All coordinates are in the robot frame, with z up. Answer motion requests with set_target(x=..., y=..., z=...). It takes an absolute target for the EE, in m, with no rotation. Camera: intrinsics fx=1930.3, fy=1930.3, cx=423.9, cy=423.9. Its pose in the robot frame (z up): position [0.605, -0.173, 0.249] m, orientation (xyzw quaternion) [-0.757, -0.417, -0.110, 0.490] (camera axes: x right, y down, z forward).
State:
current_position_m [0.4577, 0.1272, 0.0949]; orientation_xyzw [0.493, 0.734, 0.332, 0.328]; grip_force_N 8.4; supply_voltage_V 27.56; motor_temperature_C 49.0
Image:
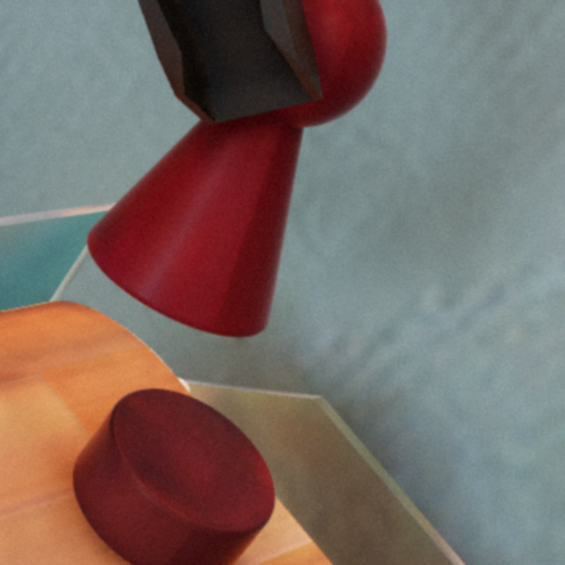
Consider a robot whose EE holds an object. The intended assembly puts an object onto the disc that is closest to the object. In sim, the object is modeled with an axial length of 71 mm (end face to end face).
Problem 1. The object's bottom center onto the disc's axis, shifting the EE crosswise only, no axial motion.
set_target(x=0.4777, y=0.1430, z=0.0949)
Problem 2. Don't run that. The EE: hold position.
set_target(x=0.4577, y=0.1272, z=0.0949)
